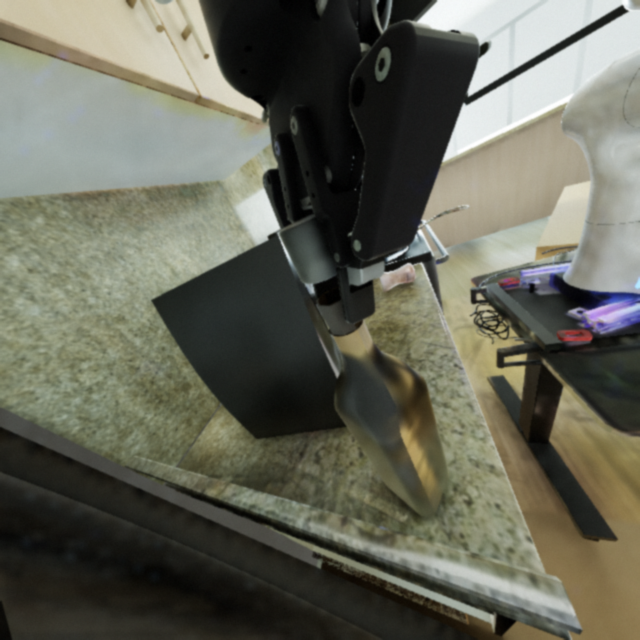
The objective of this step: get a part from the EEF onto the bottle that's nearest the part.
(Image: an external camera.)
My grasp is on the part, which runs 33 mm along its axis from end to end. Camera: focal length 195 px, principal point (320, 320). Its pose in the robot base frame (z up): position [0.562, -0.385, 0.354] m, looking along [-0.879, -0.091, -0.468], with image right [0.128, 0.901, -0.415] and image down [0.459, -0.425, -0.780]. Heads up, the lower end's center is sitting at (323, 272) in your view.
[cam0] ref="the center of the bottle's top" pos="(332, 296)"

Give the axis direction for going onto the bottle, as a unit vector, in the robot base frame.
[0.00, 0.00, -1.00]
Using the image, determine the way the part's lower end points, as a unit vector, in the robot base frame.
[-0.05, -0.05, -1.00]
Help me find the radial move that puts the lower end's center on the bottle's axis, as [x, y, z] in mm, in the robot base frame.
[1.3, -1.1, 0.0]
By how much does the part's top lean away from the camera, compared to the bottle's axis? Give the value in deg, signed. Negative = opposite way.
-3
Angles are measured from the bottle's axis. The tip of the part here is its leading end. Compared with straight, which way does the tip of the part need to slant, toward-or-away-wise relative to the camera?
Toward the camera
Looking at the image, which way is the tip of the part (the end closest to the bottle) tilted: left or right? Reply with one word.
left
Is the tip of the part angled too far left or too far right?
Too far left
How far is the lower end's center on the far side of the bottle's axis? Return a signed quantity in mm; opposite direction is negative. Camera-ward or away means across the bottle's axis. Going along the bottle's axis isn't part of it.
1
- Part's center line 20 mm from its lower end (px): (311, 242)
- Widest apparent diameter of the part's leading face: 47 px
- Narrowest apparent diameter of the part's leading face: 16 px
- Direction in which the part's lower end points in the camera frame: [0.37, 0.78, 0.51]
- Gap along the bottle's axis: 17 mm
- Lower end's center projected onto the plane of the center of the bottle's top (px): (333, 294)
